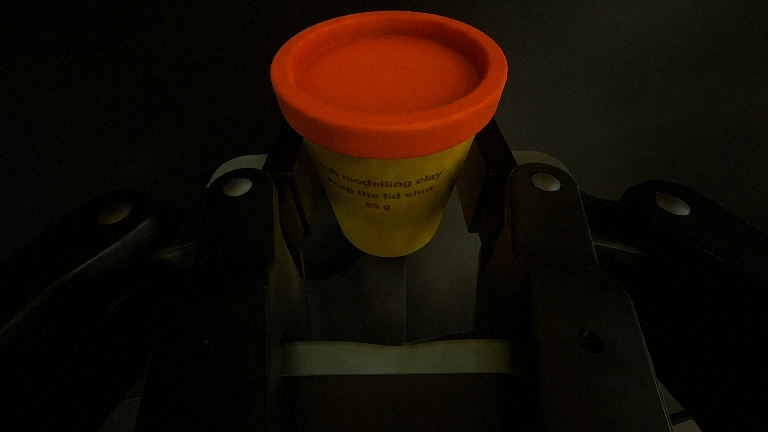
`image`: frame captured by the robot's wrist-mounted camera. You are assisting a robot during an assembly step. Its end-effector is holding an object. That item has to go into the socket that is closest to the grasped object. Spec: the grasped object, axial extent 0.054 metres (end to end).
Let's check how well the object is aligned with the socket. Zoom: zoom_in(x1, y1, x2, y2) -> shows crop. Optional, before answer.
zoom_in(170, 0, 560, 390)
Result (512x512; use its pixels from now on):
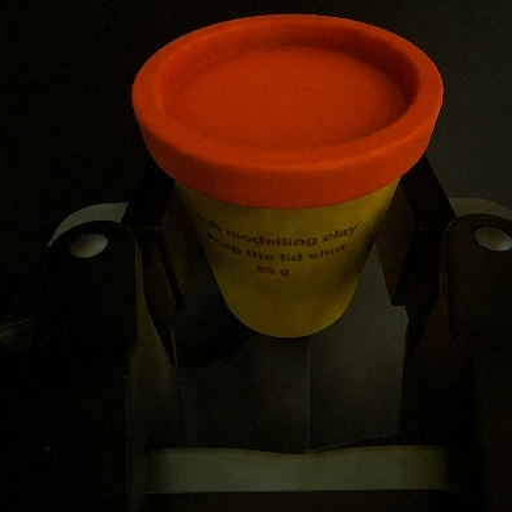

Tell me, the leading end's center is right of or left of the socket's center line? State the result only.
right

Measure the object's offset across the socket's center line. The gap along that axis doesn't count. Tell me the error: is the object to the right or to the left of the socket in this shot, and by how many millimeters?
To the right, 26 millimeters

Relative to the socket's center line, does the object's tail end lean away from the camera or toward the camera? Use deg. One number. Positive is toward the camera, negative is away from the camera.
-9

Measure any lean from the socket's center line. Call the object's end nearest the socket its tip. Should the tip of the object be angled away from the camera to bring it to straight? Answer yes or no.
yes

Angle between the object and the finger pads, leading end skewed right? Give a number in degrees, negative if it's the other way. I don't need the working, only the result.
0
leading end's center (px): x=287, y=277
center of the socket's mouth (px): x=196, y=294
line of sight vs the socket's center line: 30°
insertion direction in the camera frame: [0.03, 0.47, 0.88]
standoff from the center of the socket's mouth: 9 mm
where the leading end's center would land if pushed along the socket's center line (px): x=288, y=292
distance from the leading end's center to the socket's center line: 27 mm
